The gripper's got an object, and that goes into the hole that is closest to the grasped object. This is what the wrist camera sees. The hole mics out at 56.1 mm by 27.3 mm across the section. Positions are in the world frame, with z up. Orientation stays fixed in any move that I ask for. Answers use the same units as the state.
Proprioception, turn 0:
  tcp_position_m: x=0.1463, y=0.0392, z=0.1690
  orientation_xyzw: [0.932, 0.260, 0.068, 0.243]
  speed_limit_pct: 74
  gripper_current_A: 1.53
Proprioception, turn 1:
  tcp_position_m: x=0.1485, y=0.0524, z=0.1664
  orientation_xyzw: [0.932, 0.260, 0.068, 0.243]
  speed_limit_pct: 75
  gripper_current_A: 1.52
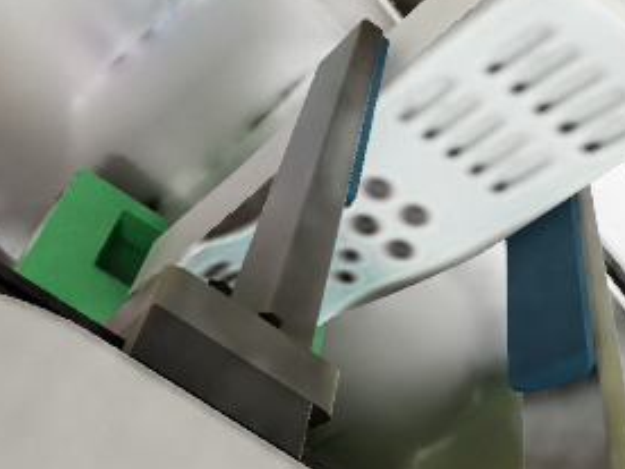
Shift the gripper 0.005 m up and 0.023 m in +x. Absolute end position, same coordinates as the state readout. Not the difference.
x=0.1715, y=0.0524, z=0.1714
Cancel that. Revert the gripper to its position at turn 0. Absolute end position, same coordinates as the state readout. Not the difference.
x=0.1463, y=0.0392, z=0.1690
